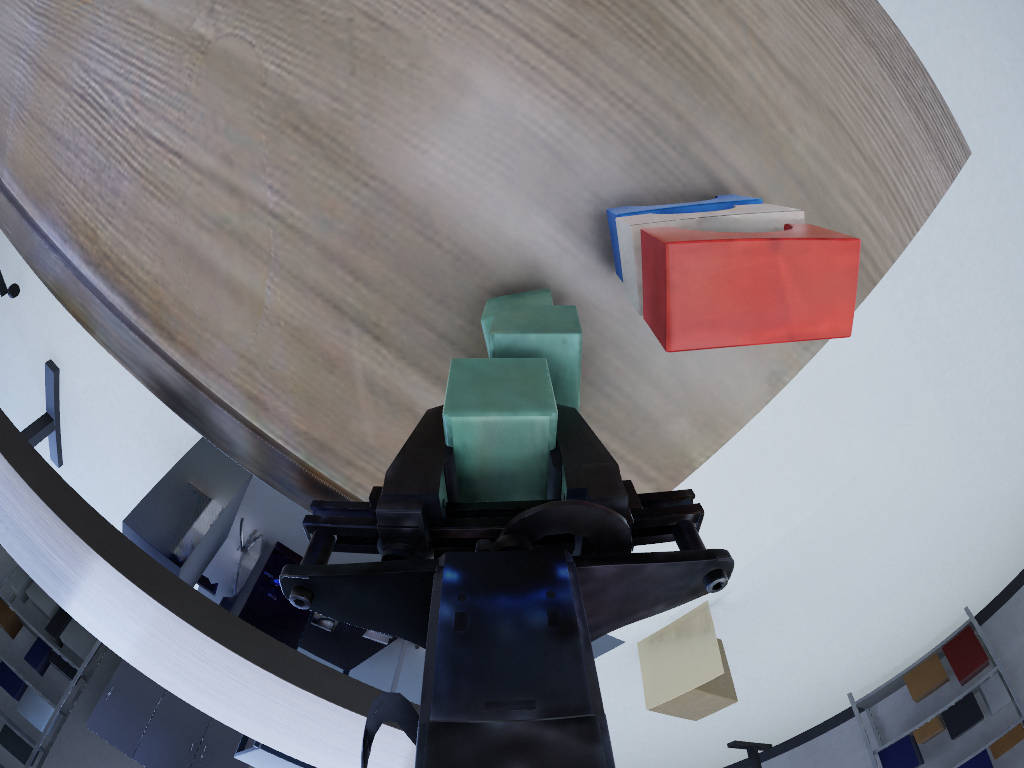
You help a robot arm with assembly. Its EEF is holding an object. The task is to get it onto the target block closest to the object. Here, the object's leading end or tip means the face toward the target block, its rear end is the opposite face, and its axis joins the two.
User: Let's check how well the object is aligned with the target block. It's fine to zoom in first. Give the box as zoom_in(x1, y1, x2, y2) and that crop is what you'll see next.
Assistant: zoom_in(340, 230, 670, 560)
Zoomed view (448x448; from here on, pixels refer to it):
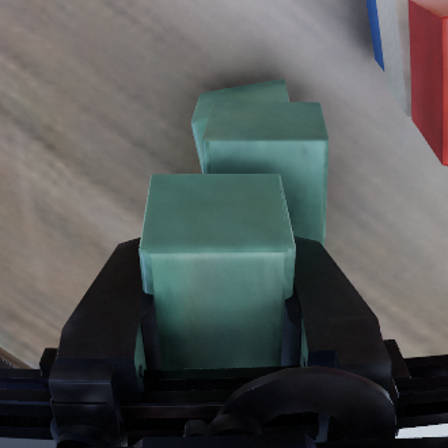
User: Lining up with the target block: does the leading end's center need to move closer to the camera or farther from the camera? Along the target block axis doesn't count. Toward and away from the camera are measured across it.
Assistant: closer
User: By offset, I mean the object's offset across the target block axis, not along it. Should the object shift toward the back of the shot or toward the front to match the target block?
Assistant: Toward the front
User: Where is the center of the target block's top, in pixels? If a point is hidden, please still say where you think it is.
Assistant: (265, 251)
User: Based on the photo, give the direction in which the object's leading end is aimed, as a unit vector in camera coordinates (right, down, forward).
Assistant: [-0.06, -0.52, 0.85]
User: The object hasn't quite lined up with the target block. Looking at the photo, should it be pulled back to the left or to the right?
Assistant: It should be pulled back to the right.
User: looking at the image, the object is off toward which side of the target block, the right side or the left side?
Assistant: the left side
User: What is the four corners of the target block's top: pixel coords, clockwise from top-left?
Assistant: (201, 140), (329, 140), (317, 344), (211, 342)
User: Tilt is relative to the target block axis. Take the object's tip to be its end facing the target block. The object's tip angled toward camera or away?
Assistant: toward
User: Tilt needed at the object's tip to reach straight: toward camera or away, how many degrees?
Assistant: Away, 4°
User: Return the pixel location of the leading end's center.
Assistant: (217, 280)
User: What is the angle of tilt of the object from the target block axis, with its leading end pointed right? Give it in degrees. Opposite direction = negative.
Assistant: -7
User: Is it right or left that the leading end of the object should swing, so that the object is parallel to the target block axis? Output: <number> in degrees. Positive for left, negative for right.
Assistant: -7
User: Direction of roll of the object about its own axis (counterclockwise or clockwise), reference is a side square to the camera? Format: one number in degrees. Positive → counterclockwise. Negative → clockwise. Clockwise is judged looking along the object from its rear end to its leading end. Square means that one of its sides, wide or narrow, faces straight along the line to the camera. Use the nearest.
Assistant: -2
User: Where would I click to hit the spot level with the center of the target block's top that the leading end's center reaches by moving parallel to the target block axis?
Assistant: (219, 266)
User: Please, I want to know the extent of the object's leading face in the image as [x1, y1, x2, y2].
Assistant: [150, 169, 281, 367]
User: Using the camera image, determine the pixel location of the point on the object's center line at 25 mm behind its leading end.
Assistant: (221, 351)
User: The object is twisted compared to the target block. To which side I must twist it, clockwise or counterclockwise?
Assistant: Counterclockwise
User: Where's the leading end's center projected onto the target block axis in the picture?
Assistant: (264, 266)
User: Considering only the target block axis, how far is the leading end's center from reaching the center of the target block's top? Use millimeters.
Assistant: 7 mm
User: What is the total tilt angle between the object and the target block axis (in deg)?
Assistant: 8 degrees
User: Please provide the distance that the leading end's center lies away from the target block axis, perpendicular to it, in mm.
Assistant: 12 mm
